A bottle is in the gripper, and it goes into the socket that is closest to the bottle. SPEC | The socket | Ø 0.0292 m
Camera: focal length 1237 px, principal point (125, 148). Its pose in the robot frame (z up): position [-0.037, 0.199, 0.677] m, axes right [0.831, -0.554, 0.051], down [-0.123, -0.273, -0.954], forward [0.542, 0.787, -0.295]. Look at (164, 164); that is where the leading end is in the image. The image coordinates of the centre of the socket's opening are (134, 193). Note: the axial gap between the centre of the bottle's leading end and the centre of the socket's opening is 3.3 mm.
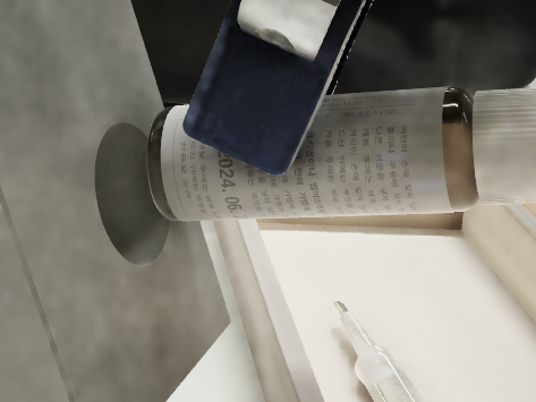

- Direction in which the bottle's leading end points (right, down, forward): [-0.92, 0.05, 0.39]
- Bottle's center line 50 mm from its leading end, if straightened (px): (395, 121)

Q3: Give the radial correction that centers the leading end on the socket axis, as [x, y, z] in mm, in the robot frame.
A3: [-7.9, -5.6, -2.9]

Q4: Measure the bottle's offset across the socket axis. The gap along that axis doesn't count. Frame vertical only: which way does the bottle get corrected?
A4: Toward the bottom

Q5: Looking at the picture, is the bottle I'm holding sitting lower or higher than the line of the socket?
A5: higher
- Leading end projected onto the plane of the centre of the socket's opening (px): (150, 166)
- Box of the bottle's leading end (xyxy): [143, 108, 184, 220]

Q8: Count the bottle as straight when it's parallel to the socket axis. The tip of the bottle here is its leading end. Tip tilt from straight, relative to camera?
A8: 7° toward the camera.

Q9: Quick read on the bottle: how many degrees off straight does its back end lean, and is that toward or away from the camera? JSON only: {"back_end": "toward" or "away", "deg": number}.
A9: {"back_end": "away", "deg": 7}
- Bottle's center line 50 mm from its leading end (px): (407, 151)
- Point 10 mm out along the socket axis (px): (177, 186)
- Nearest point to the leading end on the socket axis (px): (148, 191)

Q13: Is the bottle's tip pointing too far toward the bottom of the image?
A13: No

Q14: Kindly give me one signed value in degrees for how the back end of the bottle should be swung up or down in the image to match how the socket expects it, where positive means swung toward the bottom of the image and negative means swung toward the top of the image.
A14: -7°

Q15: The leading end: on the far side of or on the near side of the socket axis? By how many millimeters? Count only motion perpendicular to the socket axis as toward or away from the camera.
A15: Far side, 8.9 mm

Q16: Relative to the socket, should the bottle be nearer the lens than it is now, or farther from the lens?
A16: Nearer

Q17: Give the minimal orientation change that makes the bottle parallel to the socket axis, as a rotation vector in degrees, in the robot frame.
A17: [-6, -6, -6]
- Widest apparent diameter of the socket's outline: 144 px
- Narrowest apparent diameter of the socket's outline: 72 px

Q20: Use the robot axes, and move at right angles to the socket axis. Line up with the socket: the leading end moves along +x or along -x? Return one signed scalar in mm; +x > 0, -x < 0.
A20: -7.9
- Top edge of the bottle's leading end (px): (160, 108)
